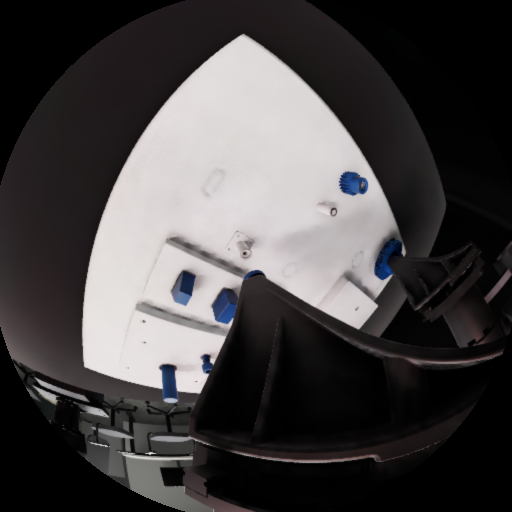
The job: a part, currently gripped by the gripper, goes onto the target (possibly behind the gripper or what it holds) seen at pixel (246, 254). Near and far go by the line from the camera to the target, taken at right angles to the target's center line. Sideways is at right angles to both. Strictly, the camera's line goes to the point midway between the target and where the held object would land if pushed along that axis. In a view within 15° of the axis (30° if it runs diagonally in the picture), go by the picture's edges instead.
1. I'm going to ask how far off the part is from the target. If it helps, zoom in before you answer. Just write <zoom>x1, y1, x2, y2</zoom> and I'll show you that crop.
<zoom>190, 220, 290, 320</zoom>
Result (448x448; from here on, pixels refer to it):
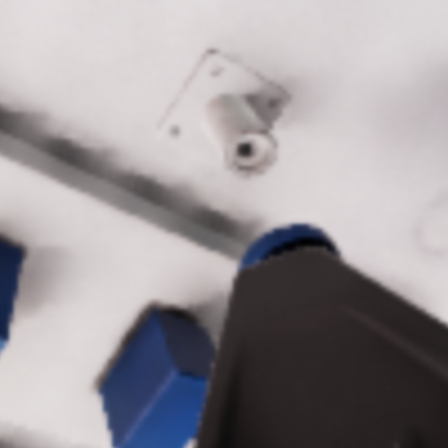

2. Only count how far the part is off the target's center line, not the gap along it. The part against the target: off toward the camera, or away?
away

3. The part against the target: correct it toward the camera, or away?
toward the camera

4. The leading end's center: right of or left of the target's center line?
Left
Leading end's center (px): (285, 265)
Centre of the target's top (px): (252, 155)
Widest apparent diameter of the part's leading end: 106 px
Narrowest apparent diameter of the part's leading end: 77 px
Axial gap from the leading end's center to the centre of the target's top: 20.9 mm
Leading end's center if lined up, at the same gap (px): (301, 223)
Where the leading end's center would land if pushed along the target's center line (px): (240, 192)
